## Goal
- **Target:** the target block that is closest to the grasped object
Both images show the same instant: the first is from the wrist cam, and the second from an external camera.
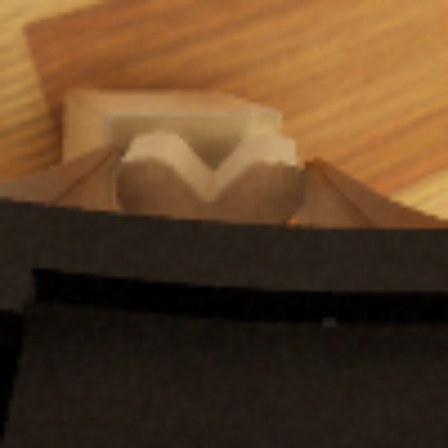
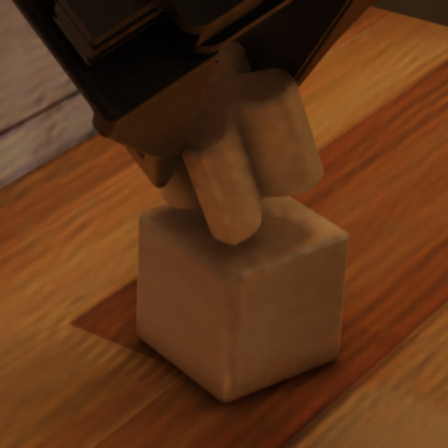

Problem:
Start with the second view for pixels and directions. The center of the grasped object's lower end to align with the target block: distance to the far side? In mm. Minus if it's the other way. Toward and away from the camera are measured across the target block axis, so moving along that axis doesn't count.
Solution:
-0.1
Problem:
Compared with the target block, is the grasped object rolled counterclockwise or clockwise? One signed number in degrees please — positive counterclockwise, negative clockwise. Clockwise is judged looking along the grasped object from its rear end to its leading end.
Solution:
0
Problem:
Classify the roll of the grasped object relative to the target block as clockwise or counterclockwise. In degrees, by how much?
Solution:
0°
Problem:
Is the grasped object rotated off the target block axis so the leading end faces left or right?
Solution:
right
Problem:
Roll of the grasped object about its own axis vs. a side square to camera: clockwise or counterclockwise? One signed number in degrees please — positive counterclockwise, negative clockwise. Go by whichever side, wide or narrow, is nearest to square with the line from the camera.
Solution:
27
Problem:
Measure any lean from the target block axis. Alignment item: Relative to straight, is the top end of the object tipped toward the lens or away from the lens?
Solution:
The top end is tipped 14° toward the lens.
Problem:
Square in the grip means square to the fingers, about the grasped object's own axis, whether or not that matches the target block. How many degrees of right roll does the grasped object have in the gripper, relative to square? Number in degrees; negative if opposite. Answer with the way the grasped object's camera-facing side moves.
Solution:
3
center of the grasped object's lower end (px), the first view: [211, 209]
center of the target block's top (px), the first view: [196, 201]
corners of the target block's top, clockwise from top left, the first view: [107, 113], [283, 109], [279, 280], [104, 293]
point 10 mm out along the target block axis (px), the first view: [218, 214]
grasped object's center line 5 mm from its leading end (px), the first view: [210, 216]
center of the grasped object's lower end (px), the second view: [243, 187]
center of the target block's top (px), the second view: [243, 220]
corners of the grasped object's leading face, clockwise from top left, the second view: [154, 199], [252, 125], [335, 174], [233, 253]
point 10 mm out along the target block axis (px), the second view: [245, 175]
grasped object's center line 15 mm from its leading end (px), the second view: [223, 130]
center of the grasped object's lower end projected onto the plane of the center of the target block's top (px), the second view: [241, 219]
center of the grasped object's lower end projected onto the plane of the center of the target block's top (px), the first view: [195, 200]
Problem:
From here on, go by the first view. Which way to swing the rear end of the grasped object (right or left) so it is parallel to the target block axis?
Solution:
right
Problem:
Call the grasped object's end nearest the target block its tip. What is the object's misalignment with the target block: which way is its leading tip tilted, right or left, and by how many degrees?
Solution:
Right, 22 degrees
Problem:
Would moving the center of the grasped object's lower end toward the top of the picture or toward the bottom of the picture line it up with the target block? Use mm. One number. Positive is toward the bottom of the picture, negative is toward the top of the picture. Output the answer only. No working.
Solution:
0.3
